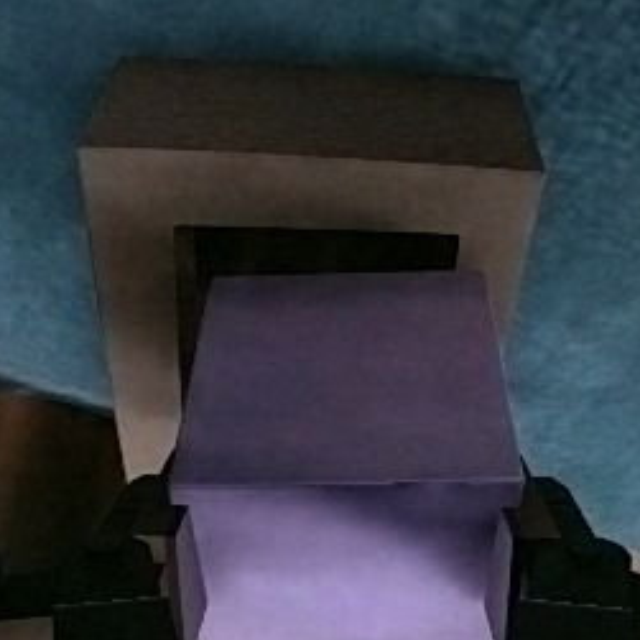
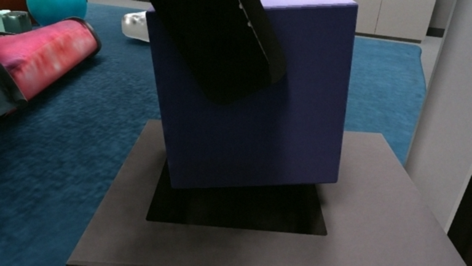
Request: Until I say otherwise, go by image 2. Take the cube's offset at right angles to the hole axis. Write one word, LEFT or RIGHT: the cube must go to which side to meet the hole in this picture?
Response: LEFT

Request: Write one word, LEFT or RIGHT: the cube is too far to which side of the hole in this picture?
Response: RIGHT

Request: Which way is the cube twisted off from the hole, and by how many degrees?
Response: Counterclockwise, 4°

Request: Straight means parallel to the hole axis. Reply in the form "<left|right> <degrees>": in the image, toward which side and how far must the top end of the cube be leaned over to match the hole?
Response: right 5

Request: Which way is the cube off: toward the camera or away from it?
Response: Away from the camera, 8 mm.

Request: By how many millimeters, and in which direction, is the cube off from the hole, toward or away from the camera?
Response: 8 mm away from the camera

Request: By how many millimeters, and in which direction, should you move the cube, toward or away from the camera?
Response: 8 mm toward the camera
